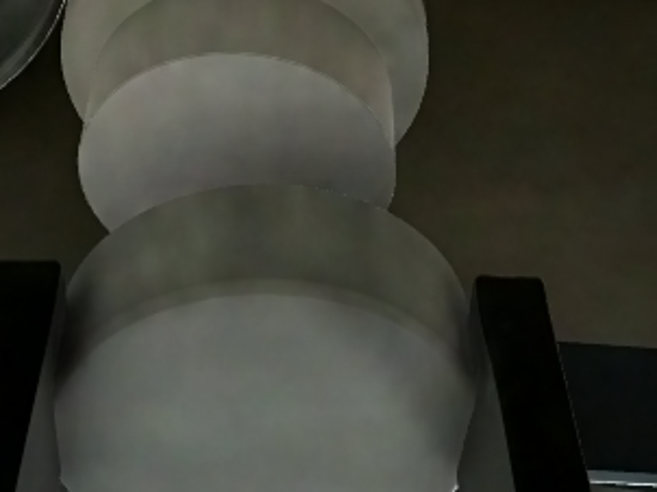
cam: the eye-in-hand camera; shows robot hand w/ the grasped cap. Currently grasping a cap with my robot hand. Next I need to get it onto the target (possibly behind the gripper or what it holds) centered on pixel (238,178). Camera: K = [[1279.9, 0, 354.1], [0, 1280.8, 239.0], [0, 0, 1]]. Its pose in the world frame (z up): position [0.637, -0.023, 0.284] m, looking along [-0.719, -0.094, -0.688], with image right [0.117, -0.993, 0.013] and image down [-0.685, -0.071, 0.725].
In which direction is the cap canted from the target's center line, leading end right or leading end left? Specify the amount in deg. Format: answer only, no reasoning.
Left, 1°
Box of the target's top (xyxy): [80, 55, 396, 283]
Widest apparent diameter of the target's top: 317 px
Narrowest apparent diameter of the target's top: 226 px
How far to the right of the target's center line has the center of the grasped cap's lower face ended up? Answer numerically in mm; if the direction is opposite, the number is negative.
+4.6
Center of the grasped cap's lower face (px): [266, 338]
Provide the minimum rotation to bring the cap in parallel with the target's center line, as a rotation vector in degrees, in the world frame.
[-1, -5, 0]
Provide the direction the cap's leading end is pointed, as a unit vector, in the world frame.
[-0.08, 0.02, -1.00]
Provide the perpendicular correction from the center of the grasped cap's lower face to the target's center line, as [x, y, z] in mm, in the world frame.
[0.2, 4.6, 0.0]
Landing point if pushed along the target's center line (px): [273, 182]
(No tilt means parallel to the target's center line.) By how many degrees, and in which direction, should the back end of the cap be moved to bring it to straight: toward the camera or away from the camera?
5°, away from the camera
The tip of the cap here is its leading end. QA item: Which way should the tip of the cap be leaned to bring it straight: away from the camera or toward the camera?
The tip should be leaned 5° toward the camera.
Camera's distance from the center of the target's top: 16.6 cm
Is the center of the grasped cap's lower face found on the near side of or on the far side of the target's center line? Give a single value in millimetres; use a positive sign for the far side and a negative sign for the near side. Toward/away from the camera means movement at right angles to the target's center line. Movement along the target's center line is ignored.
+0.3
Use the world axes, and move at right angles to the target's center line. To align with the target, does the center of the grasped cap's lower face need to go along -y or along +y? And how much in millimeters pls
+y, 4.6 mm
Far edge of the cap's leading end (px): [257, 466]
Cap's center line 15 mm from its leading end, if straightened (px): [261, 447]
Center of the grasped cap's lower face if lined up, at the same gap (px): [226, 334]
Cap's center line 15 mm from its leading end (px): [264, 440]
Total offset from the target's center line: 4.6 mm
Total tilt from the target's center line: 5°
